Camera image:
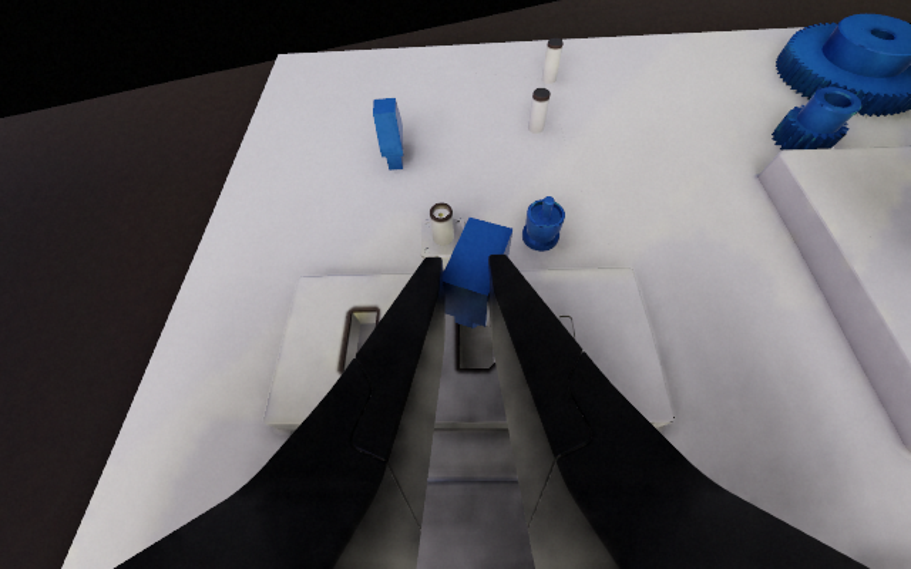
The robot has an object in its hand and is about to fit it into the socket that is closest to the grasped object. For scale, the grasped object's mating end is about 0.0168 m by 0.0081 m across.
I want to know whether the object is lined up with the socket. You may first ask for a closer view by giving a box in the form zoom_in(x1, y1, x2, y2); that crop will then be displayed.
zoom_in(400, 210, 610, 420)
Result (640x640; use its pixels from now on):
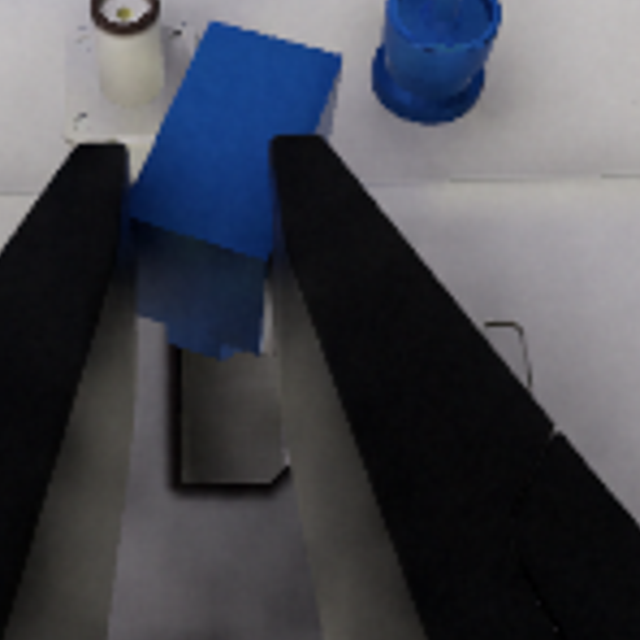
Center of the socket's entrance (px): [234, 387]
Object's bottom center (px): [232, 283]
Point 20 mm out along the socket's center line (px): [234, 304]
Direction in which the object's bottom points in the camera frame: [0.04, 0.51, 0.86]
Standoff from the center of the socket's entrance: 7 mm
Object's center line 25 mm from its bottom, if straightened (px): [232, 146]
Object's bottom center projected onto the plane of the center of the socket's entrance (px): [232, 313]
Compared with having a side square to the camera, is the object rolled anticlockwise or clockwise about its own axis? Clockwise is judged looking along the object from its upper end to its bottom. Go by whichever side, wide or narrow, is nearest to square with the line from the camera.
Clockwise
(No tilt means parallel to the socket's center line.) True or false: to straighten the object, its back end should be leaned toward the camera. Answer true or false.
true
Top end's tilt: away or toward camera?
away
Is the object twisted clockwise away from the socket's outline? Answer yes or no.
Yes
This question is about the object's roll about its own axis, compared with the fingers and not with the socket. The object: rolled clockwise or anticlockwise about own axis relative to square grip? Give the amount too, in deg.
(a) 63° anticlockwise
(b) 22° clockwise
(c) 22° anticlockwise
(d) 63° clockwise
b
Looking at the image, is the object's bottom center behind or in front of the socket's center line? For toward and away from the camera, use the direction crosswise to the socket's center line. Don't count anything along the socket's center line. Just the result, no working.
Behind
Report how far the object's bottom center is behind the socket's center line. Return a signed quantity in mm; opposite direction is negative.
8
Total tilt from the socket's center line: 2°
